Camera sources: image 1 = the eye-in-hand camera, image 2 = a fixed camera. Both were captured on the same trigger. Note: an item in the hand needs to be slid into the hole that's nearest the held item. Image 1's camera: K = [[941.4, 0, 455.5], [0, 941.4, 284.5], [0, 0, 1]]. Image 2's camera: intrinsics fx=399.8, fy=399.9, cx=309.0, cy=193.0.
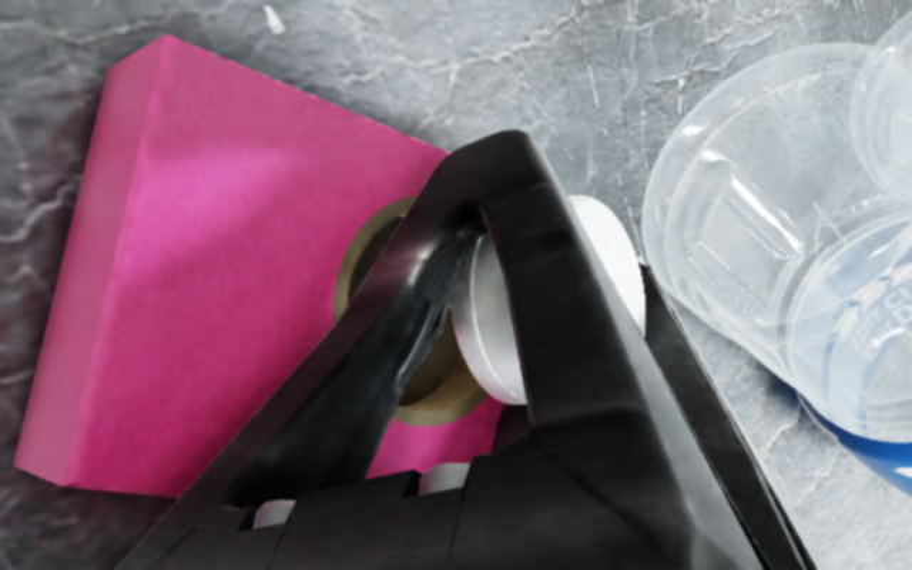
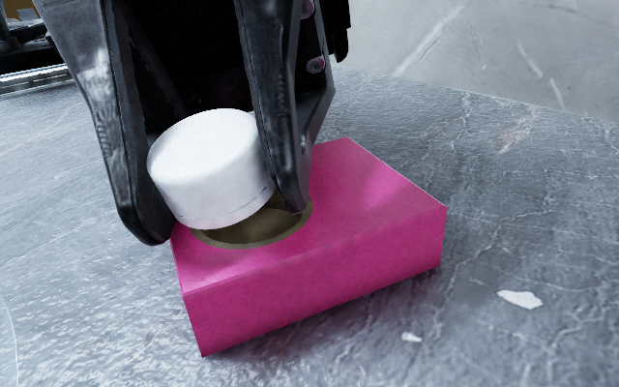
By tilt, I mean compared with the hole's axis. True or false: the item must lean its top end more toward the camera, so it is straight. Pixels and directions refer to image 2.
False
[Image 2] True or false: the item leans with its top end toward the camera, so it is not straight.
True
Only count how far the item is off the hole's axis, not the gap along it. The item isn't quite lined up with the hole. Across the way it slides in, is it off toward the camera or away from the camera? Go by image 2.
toward
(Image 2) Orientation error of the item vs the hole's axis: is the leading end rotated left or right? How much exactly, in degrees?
right, 10 degrees
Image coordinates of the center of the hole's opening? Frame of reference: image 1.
(432, 310)
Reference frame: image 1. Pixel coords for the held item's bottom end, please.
(508, 306)
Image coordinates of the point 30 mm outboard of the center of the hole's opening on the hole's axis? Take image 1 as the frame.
(570, 307)
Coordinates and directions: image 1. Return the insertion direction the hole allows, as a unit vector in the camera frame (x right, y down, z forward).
[-0.63, 0.04, 0.77]
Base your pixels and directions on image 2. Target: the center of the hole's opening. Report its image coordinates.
(251, 209)
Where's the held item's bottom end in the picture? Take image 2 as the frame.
(224, 187)
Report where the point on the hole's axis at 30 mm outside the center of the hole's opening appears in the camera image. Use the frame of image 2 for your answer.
(234, 112)
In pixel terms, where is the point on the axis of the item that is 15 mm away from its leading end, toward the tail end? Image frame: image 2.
(203, 144)
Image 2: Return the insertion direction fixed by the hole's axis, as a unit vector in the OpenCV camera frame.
[0.07, 0.85, 0.52]
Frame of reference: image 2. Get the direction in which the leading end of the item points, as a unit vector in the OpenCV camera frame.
[0.20, 0.70, 0.68]
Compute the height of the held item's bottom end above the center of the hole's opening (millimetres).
10 mm
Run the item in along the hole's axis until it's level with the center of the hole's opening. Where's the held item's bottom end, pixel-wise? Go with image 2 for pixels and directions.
(231, 219)
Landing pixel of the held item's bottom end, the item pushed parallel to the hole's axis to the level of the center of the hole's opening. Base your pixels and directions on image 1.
(464, 307)
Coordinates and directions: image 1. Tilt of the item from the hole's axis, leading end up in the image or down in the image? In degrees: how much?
down, 5 degrees
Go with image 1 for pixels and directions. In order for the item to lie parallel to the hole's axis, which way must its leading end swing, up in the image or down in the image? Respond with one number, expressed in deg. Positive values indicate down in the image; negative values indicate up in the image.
-5
